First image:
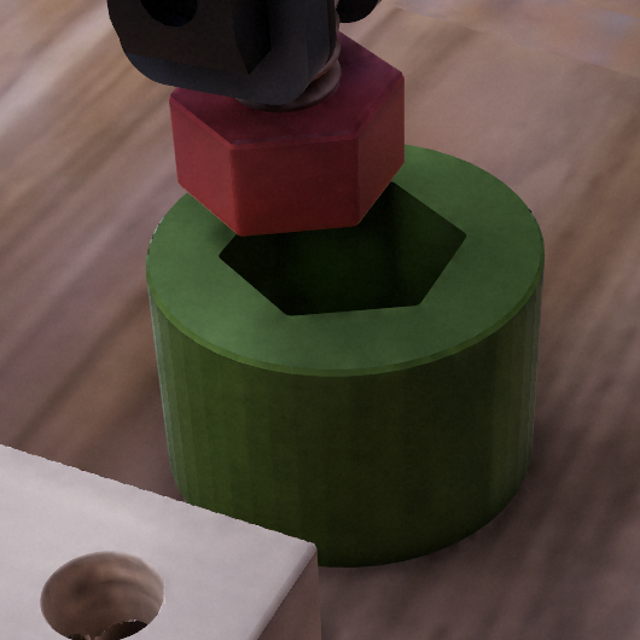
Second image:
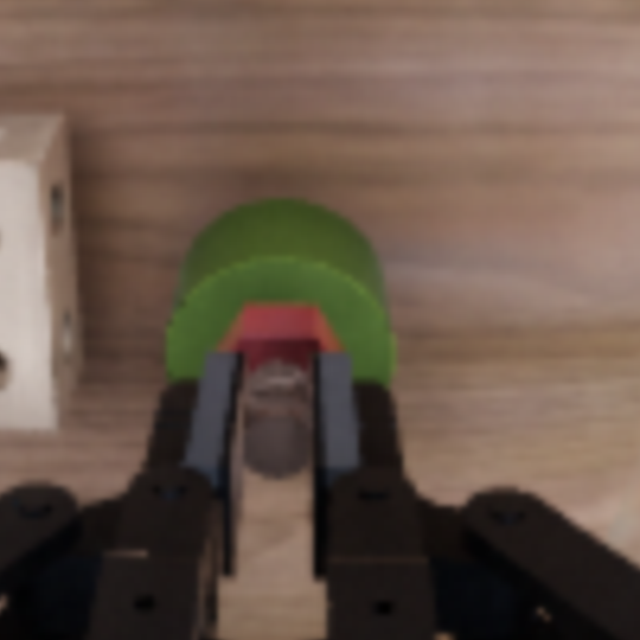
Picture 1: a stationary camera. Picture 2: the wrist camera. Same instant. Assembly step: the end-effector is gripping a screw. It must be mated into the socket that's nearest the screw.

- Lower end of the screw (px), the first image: [290, 176]
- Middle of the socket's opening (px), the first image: [342, 245]
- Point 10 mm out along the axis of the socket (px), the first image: [339, 172]
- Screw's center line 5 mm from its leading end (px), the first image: [288, 139]
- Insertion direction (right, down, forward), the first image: [0.10, 0.74, 0.67]
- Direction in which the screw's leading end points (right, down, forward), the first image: [0.10, 0.73, 0.68]
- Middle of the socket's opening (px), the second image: [279, 362]
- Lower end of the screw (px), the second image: [280, 354]
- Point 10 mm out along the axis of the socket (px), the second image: [279, 388]
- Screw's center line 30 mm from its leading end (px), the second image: [276, 445]
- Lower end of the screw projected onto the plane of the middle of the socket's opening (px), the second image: [281, 334]
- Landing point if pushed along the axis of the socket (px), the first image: [293, 232]
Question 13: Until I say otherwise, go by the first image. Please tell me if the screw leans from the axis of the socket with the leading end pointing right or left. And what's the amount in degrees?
0°
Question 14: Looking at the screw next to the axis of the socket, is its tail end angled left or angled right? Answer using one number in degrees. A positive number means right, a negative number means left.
0
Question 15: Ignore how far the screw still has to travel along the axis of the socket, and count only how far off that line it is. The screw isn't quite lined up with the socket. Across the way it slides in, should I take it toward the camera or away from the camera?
toward
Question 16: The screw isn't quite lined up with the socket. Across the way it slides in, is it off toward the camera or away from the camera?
away
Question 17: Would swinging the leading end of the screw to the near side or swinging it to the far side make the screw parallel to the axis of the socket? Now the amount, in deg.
Near side, 1°
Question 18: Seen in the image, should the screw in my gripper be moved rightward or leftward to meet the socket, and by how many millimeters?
Rightward, 5.5 mm
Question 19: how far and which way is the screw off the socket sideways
5.5 mm left
